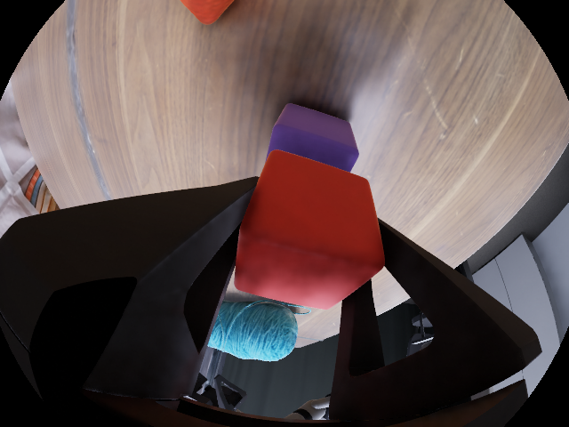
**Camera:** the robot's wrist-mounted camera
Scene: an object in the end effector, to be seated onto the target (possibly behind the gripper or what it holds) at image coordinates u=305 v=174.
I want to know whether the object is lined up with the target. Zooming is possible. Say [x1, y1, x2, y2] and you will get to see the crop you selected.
[170, 70, 440, 340]
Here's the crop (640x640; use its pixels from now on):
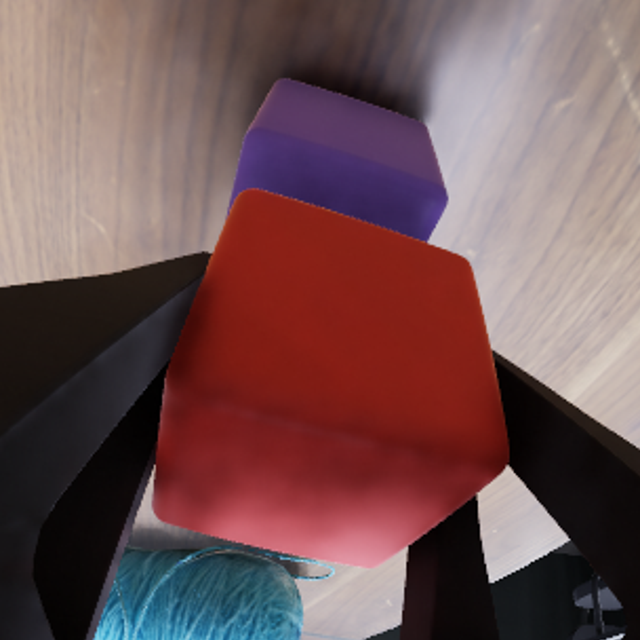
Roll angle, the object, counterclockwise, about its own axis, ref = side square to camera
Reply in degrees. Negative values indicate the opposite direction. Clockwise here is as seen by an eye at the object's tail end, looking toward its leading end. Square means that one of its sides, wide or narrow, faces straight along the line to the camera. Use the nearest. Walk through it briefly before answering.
Across its leading end, its midline runs from [221, 273] to [423, 333]
Square to the camera, that would run from [220, 292] to [431, 315]
So it's rolled about 14° clockwise
=> -14
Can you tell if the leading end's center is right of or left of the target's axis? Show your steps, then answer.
Leading end at [325, 303], target at [320, 248]
Gap along the axis ≈ 14.1 mm
Pushed straight on, it lands at [330, 259]
Its miss has a component of 11.2 px right
Scale that way ≈ 4.81 px/mm
Offset = 11.2 / 4.81 = 2.3 mm
=> Right
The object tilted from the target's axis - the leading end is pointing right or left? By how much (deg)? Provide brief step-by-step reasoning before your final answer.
Leading end at [325, 303]
30 mm back along its center line: [310, 437]
If it were straight, that would be at [309, 437]
The difference has a component of 1.7 px right
At about 6.76 px/mm, that's 1.7 / 6.76 = 0.3 mm
Its tail end leans asin(0.3 / 30) = 1° that way, so its leading end points left
=> 1° left
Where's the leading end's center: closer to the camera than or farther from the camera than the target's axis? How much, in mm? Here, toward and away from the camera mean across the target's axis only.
2.6 mm farther
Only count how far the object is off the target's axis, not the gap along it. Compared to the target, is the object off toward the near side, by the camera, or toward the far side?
Toward the far side, 2.6 mm.
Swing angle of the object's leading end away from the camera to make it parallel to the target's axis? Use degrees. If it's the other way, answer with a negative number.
0
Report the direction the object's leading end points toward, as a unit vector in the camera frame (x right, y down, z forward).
[0.15, -0.71, 0.69]
